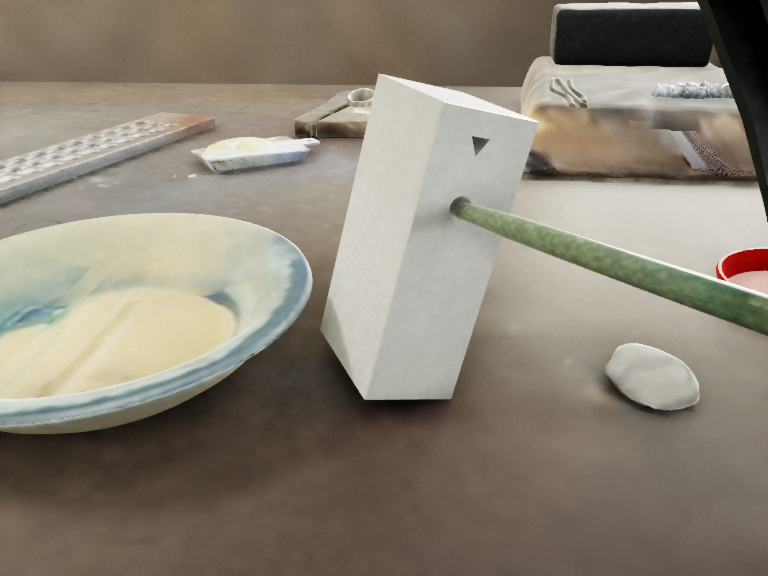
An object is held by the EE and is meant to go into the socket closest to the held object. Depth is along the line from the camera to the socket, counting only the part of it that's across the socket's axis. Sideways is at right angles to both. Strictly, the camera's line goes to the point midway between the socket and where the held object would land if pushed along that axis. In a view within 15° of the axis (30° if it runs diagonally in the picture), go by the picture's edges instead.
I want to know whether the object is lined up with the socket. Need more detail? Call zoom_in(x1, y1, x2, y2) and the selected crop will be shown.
zoom_in(430, 170, 530, 270)
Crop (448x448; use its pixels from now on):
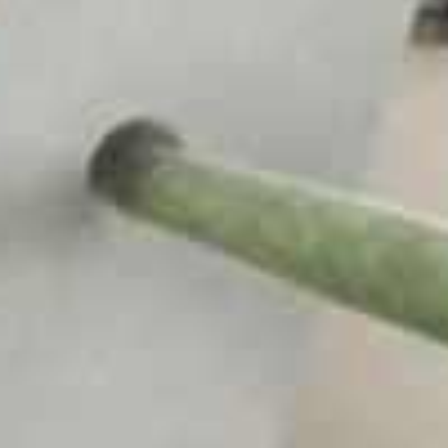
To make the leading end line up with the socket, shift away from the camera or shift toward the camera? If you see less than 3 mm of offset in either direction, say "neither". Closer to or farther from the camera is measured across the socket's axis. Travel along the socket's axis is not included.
neither
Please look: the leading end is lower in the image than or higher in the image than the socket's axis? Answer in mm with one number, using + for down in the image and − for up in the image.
+0.4
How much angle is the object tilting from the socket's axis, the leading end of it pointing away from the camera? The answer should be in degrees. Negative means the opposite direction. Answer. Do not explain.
+5
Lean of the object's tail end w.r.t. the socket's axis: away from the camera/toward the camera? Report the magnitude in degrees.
toward, 5 degrees
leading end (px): [135, 178]
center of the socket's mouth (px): [137, 170]
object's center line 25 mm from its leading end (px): [400, 269]
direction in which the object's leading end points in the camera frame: [-0.39, -0.27, 0.88]
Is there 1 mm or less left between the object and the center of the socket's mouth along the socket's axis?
yes
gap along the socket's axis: 0.3 mm
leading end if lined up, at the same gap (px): [139, 172]
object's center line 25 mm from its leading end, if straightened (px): [386, 353]
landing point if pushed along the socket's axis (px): [132, 176]
